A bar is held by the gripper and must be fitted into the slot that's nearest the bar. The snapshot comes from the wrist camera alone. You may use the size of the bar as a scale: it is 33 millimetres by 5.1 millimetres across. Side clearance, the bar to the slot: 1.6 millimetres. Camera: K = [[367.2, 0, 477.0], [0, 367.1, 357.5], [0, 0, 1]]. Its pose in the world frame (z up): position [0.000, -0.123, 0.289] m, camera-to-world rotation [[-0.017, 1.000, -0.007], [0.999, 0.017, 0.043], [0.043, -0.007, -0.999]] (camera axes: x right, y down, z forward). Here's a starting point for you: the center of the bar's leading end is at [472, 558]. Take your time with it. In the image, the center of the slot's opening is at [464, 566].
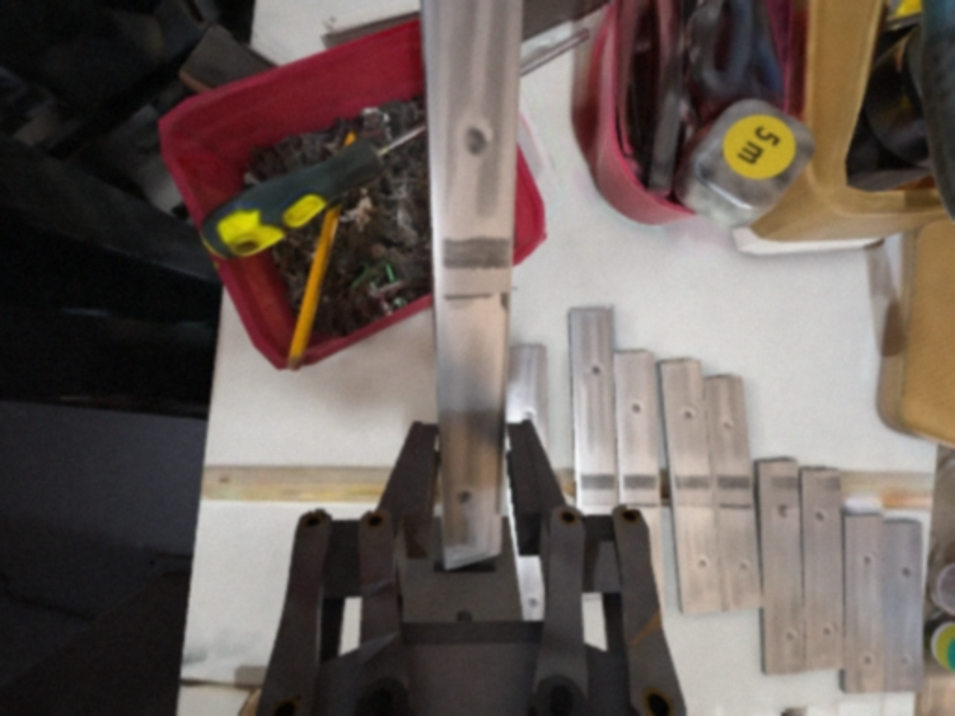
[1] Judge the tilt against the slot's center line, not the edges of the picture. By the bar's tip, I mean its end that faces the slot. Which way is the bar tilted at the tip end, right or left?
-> Right

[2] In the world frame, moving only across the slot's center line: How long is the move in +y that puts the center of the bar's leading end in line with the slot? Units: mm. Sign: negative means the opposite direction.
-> -4.4

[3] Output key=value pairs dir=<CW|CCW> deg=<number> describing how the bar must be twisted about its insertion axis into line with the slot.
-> dir=CW deg=17.3

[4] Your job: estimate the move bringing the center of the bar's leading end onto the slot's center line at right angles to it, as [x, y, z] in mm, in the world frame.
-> [-0.9, -4.4, -2.0]

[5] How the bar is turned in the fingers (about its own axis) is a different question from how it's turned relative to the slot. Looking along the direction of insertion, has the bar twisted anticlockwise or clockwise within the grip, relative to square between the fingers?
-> anticlockwise

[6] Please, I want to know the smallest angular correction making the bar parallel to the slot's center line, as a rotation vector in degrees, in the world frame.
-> [-1, 2, -1]

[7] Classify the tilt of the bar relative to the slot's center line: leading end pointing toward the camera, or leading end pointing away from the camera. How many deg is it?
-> toward, 1.5°

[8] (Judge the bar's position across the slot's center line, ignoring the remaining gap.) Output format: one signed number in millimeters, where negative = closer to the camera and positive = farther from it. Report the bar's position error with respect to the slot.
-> -2.0

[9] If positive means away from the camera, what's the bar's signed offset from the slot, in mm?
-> -2.0 mm

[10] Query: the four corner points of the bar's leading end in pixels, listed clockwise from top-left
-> [443, 562], [497, 546], [501, 553], [445, 570]

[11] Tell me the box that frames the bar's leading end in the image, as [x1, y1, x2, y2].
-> [443, 546, 501, 570]

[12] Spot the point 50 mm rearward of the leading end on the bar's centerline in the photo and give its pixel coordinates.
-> [472, 488]

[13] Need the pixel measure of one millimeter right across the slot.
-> 1.7

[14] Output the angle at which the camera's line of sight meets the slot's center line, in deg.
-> 36.7°

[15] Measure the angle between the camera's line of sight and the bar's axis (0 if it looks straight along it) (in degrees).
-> 39.2°

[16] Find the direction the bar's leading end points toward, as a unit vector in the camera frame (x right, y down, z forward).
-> [-0.01, 0.93, 0.38]

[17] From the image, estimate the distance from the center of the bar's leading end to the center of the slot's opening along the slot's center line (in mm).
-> 9.6 mm

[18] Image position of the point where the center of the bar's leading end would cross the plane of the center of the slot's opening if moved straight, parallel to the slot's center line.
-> [472, 569]

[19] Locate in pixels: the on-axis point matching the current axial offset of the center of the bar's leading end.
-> [464, 554]
